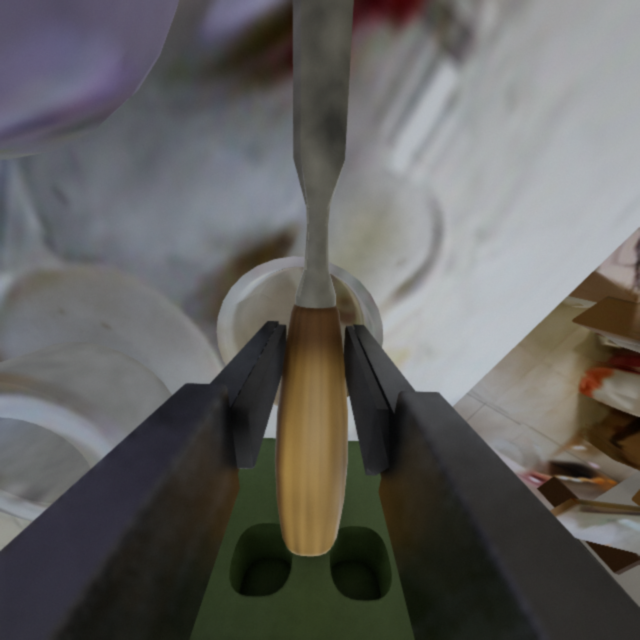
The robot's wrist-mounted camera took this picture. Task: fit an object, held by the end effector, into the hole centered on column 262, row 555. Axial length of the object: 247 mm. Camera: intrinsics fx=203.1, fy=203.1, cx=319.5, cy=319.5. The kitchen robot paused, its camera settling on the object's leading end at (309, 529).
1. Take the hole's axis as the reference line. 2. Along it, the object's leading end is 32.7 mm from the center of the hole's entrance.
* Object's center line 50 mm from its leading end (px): (312, 439)
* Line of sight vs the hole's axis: 23 deg
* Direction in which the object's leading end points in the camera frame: [-0.03, 0.97, 0.25]
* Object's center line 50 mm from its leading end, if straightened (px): (311, 448)
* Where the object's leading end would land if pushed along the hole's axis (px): (309, 568)

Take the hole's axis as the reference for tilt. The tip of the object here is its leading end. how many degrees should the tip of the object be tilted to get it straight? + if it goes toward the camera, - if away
-4°

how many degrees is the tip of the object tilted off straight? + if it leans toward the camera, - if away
+4°

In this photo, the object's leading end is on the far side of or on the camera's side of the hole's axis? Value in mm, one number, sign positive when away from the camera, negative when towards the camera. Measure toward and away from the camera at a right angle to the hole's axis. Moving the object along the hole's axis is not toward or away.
-9.9

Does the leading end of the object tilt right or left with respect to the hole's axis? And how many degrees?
Left, 1 deg
